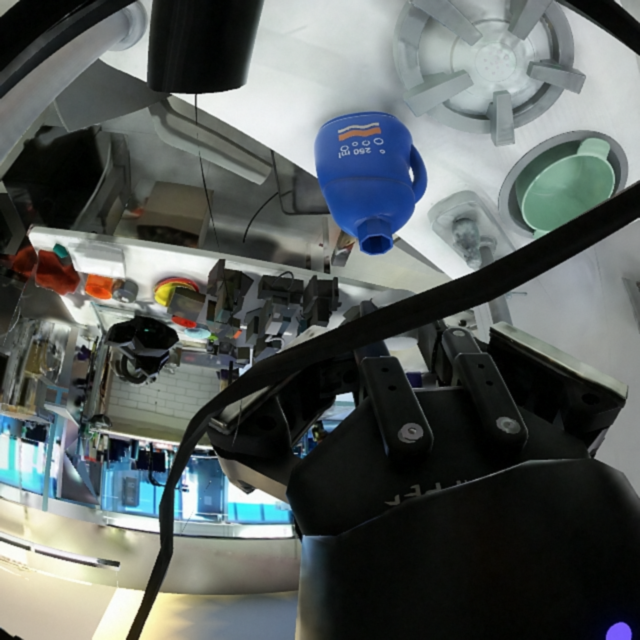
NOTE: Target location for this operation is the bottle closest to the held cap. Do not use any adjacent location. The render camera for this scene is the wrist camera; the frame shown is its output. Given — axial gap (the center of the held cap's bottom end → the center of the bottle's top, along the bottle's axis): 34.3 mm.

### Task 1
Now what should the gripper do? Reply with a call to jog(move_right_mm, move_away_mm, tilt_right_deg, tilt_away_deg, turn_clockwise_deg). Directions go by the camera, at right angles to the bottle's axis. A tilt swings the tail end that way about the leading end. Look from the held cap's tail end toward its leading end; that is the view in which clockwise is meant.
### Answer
jog(-6.0, -3.2, 2, 0, 0)

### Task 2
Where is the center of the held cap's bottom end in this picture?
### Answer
(395, 300)

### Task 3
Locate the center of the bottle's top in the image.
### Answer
(376, 244)

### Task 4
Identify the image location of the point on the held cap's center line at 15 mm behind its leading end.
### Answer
(397, 327)

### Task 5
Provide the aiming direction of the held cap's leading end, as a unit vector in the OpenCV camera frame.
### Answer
[0.02, -0.91, 0.42]

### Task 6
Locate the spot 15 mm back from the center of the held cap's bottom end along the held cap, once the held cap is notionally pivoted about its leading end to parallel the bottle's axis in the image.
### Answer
(398, 327)

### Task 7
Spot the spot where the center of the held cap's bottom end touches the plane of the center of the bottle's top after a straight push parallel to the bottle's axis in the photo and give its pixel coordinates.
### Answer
(387, 246)
